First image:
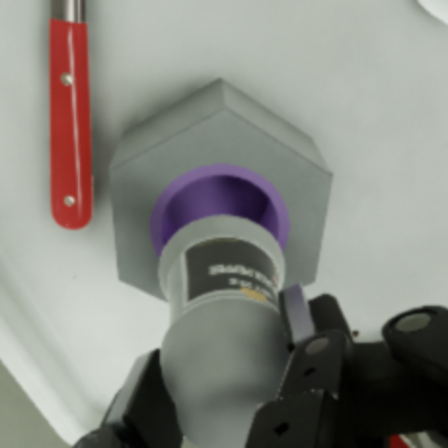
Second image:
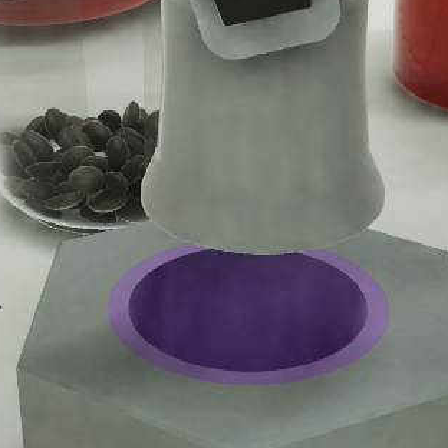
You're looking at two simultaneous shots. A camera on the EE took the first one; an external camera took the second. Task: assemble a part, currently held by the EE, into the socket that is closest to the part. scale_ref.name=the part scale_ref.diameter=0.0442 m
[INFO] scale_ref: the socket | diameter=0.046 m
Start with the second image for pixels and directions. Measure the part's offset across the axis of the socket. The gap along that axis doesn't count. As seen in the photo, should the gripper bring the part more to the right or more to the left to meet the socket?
It should bring it more to the left.

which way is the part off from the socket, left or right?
right

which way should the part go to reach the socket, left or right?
left

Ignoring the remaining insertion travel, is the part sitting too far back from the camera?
No.
